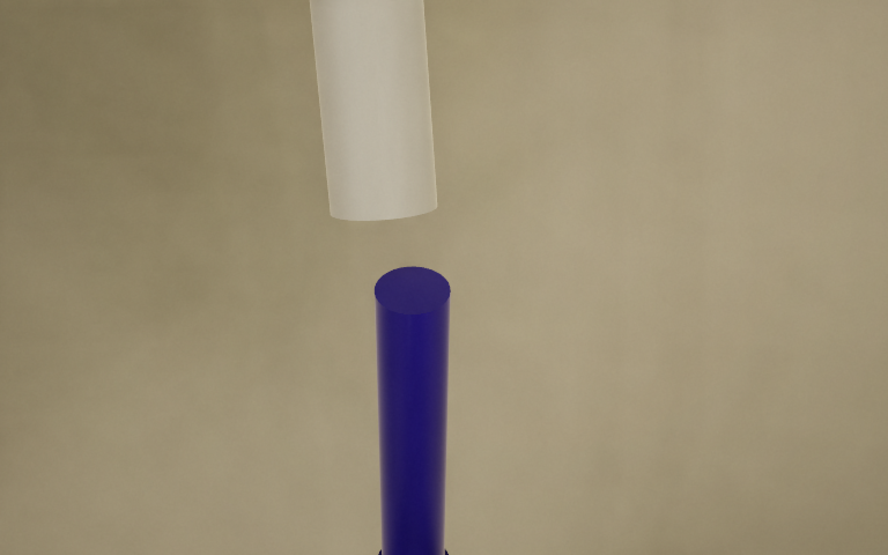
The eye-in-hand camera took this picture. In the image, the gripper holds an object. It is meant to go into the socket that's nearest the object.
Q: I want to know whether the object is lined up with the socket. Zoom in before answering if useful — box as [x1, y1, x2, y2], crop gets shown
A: [210, 65, 700, 555]
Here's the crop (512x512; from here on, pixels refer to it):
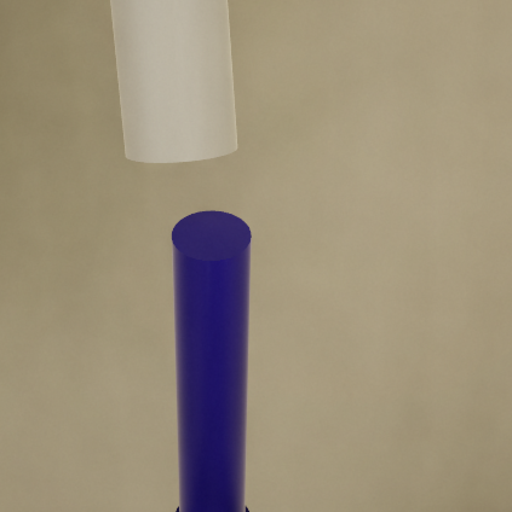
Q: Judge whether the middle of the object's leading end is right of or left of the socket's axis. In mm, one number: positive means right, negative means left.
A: 1.7
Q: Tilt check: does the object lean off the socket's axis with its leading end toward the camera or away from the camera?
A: toward
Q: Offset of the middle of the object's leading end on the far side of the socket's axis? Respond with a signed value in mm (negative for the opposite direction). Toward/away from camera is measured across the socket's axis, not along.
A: 0.1
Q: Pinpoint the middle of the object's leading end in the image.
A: (211, 234)
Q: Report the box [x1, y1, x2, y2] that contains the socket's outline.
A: [135, 142, 228, 160]
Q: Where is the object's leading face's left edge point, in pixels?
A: (171, 236)
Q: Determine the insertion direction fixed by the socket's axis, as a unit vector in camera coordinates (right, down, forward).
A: [-0.07, -0.97, -0.25]
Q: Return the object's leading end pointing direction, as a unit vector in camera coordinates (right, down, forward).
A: [0.02, -0.78, -0.62]
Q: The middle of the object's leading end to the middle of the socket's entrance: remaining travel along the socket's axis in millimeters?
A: 6.5 mm
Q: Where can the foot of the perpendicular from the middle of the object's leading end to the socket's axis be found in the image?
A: (188, 237)
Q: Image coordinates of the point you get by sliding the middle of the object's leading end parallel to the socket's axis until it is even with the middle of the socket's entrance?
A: (204, 149)
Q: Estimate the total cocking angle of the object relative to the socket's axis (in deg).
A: 24.2°
